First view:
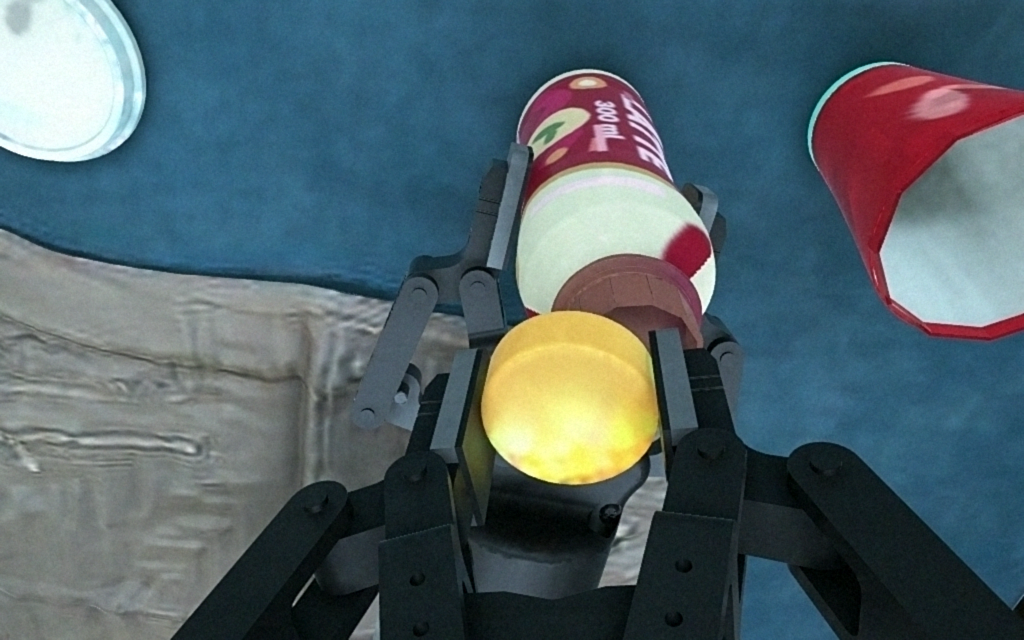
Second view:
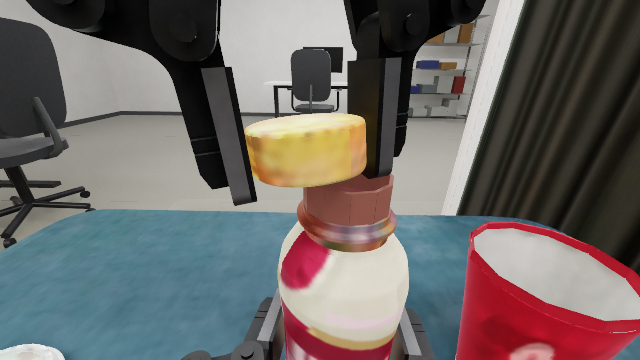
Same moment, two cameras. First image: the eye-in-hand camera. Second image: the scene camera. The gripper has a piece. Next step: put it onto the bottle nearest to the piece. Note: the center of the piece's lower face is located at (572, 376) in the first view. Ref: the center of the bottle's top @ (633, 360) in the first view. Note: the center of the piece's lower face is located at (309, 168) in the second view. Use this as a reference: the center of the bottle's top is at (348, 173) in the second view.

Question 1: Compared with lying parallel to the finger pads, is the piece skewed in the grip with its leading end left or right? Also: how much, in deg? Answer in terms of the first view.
0 deg

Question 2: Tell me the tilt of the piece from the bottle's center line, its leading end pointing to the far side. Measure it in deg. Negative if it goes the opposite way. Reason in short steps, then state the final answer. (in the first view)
If it were straight, the piece would be seen about 36° from end-on
It's seen about 35° from end-on
Its back end leans 36 - 35 = 1° to the near side, so its leading end points to the far side
Answer: 1

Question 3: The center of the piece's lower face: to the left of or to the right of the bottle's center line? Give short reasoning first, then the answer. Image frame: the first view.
Leading end at (572, 376), bottle at (633, 360)
Gap along the axis ≈ 3.7 mm
Pushed straight on, it lands at (571, 367)
Its miss has a component of 62.1 px left
Scale that way ≈ 4.24 px/mm
Offset = 62.1 / 4.24 = 14.6 mm
Answer: Left
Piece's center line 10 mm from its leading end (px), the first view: (571, 402)
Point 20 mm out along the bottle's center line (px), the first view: (644, 414)
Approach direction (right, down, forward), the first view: [0.02, -0.53, 0.85]
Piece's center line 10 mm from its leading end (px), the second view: (307, 139)
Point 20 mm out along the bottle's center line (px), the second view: (351, 118)
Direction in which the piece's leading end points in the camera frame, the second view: [0.07, 0.92, 0.40]
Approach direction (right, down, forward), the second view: [-0.01, 0.92, 0.40]
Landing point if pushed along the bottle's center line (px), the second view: (309, 177)
